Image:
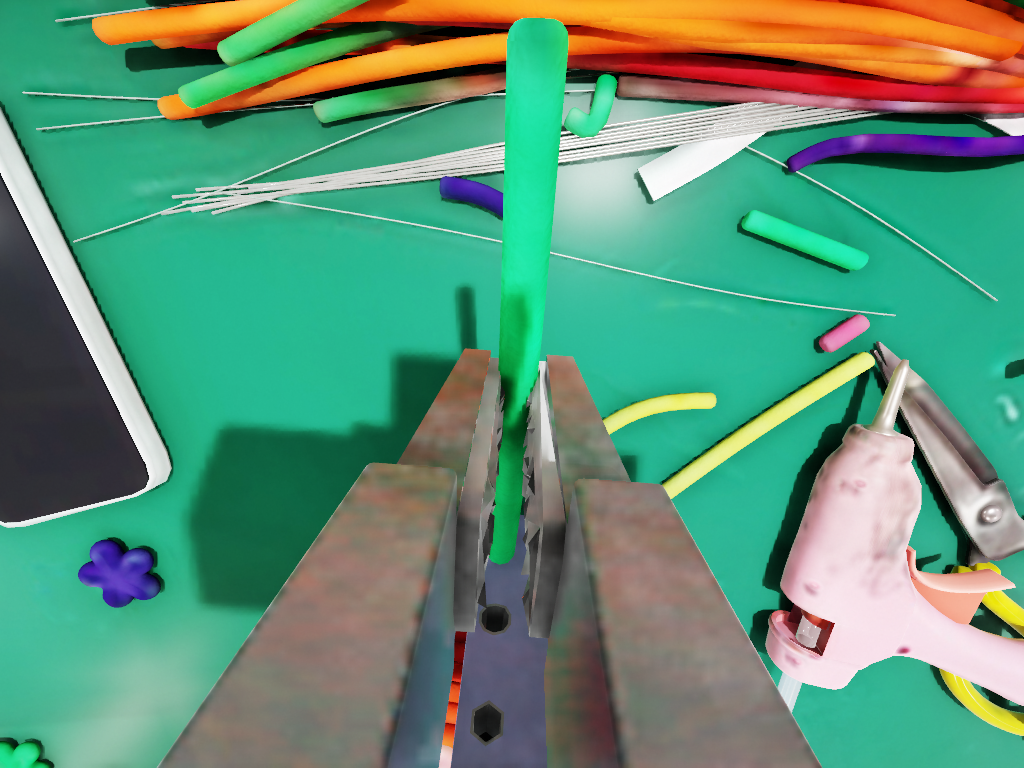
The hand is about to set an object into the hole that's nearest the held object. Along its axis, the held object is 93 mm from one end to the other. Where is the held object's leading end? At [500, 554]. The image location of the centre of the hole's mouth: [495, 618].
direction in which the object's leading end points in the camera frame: [-0.06, 0.80, 0.59]
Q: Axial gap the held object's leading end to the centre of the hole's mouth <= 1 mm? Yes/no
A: no
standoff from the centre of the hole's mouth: 34 mm
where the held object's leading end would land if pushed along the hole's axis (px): [493, 626]
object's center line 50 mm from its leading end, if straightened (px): [517, 373]
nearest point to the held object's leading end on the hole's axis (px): [501, 546]
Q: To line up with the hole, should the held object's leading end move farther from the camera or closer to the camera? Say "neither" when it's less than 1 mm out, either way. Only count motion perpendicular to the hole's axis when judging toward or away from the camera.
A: farther
